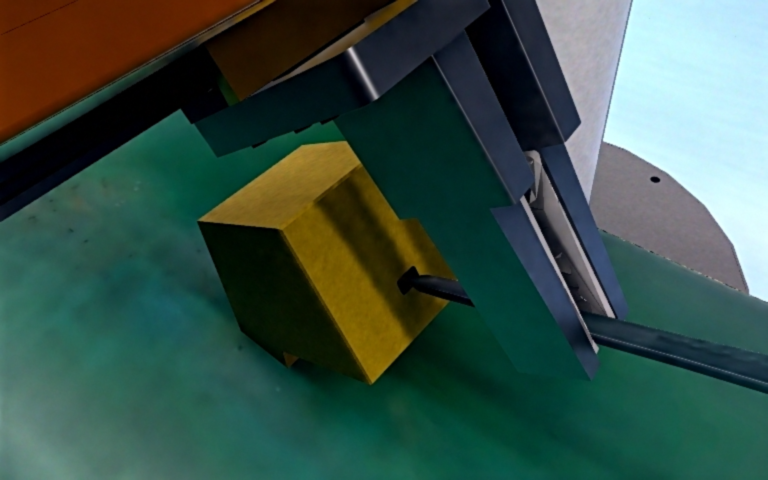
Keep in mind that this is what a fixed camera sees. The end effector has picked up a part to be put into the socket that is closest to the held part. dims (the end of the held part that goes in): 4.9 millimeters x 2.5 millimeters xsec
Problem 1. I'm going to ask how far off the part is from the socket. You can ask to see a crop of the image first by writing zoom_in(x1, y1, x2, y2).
zoom_in(370, 220, 470, 320)
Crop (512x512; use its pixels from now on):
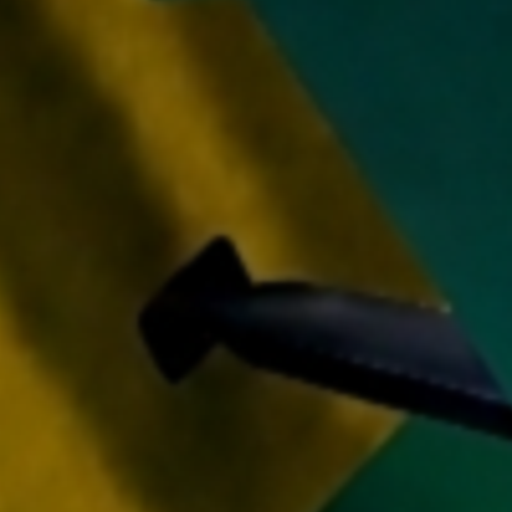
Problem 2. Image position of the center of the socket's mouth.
(198, 308)
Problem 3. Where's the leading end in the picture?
(202, 306)
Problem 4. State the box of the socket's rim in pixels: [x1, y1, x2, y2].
[132, 226, 261, 391]
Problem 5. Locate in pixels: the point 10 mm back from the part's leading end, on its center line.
(383, 354)
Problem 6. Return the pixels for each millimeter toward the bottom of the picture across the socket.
22.1
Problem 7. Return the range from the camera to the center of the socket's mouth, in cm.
14.5 cm
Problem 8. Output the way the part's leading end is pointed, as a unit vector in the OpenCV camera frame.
[-0.76, -0.17, 0.63]
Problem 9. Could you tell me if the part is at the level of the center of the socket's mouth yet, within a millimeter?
yes
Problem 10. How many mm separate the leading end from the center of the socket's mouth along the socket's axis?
0.4 mm
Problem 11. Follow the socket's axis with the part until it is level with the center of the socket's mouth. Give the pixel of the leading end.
(197, 305)
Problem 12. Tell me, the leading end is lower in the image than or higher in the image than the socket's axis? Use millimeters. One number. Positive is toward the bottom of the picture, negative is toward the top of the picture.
-0.1
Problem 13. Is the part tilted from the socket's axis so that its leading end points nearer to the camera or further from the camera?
nearer
